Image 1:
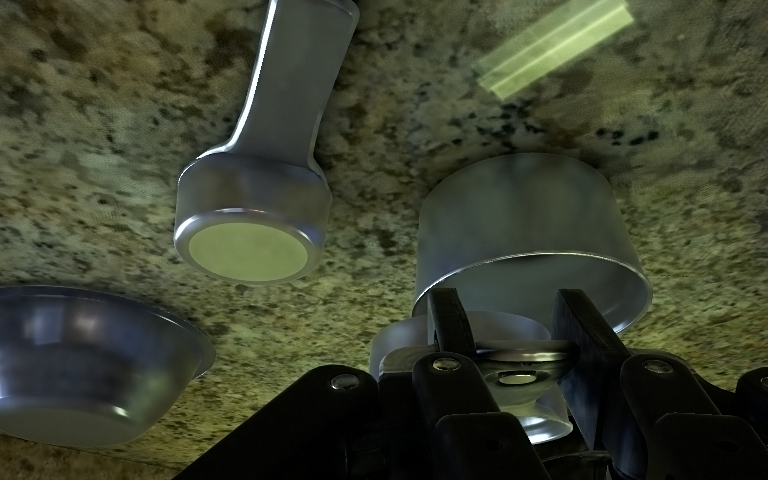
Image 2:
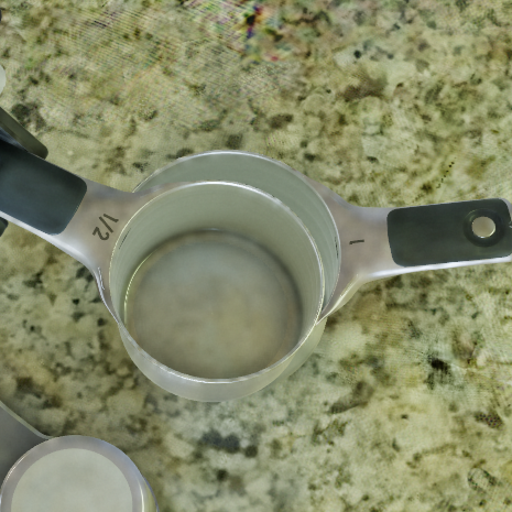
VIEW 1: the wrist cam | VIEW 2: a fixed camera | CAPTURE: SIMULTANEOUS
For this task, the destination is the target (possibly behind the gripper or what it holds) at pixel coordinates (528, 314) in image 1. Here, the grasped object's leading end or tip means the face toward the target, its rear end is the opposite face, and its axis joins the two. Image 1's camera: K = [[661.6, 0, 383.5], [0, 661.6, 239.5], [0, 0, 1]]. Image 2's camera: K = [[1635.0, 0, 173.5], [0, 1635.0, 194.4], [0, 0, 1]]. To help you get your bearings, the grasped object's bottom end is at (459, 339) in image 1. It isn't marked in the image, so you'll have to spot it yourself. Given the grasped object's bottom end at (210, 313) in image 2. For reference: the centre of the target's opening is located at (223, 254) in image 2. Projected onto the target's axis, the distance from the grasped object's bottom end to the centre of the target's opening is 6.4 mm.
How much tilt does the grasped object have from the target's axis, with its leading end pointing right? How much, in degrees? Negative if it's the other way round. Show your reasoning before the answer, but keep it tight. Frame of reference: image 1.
Leading end at (459, 339)
10 mm back along its center line: (461, 365)
If it were straight, that would be at (461, 364)
The difference has a component of 0.6 px left
At about 2.76 px/mm, that's 0.6 / 2.76 = 0.2 mm
Its rear end leans asin(0.2 / 10) = 1° that way, so its leading end points right
Final answer: +1

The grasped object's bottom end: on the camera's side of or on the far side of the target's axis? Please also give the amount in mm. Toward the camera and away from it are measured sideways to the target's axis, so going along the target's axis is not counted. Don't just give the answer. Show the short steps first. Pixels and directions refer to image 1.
Image 1: leading end at (459, 339), target at (528, 314)
Image 2: leading end at (210, 313), target at (223, 254)
Let g be the gap along the axis, d the offset away from image 1's camera, and s the offset to the right in image 1
s ≈ -26.3 mm
In image 1 it looks 6.1 mm out along the axis: 0.9 g + 0.43 d + 0.03 s = 6.1
In image 2 it looks -6.7 mm across the axis (right is positive): 0.94 d + 0.34 s = -6.7
Solving: g = 6.5 mm, d = 2.4 mm
Final answer: far side, 2.4 mm

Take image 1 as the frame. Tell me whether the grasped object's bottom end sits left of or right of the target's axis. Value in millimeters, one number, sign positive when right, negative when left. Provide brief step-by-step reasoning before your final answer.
Leading end at (459, 339), target at (528, 314)
Gap along the axis ≈ 6.4 mm
Pushed straight in, it lands at (458, 323)
Its miss has a component of 71.4 px left
Scale that way ≈ 2.72 px/mm
Offset = 71.4 / 2.72 = 26.2 mm
Final answer: -26.2

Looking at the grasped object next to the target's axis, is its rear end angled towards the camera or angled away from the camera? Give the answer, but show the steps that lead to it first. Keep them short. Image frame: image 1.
Leading end at (459, 339)
10 mm back along its center line: (461, 365)
If it were straight, that would be at (461, 364)
The difference has a component of 1.2 px away from the camera
At about 1.05 px/mm, that's 1.2 / 1.05 = 1.1 mm
Its rear end leans asin(1.1 / 10) = 6° that way, so its leading end points towards the camera
Final answer: away
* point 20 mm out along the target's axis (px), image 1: (536, 365)
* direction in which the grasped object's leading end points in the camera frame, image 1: [-0.01, -0.90, 0.44]
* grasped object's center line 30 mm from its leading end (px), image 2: (215, 283)
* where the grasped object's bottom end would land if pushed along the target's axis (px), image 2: (211, 320)
